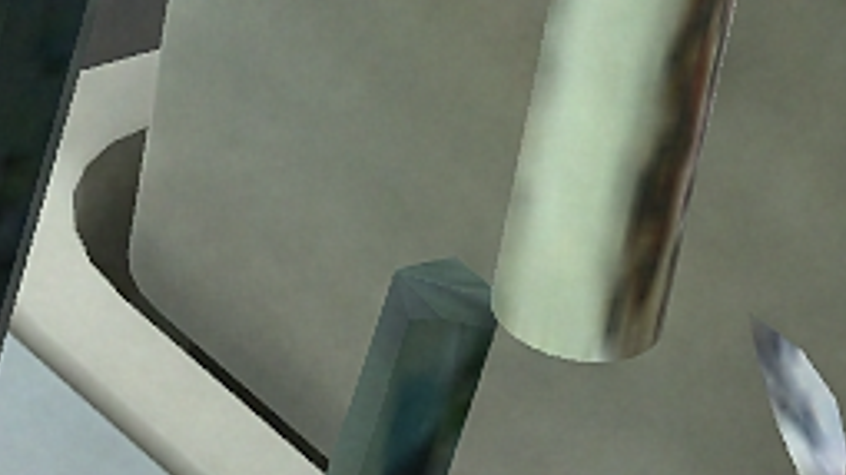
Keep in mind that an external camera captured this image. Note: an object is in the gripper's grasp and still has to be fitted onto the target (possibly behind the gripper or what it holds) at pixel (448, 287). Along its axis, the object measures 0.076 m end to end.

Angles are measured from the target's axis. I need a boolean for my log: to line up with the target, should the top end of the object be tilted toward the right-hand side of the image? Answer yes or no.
yes

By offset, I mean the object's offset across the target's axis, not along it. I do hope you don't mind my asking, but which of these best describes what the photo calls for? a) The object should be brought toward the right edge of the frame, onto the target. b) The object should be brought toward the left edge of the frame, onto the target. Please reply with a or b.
b

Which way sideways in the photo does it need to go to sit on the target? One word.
left

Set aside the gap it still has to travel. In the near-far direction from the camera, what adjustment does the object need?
Move it farther from the camera.

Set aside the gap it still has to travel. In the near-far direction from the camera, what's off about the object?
It's too near the camera.
